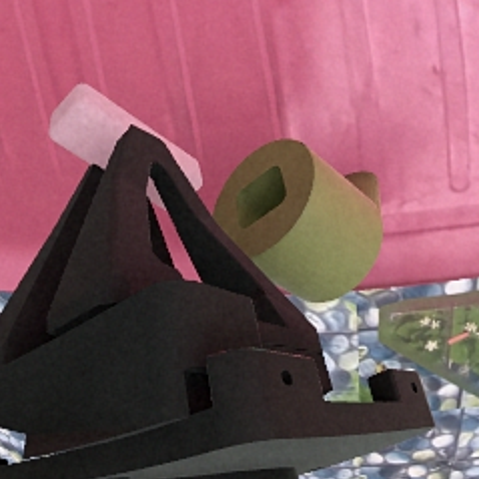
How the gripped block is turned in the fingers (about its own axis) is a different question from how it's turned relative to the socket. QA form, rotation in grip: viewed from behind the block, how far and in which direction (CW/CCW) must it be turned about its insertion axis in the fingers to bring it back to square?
9.2° CW
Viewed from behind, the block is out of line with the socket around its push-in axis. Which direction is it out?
Counterclockwise
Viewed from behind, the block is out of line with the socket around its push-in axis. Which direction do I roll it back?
Clockwise
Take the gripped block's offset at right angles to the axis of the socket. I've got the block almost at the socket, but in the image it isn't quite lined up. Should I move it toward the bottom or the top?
top
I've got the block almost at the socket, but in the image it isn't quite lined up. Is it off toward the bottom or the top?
bottom
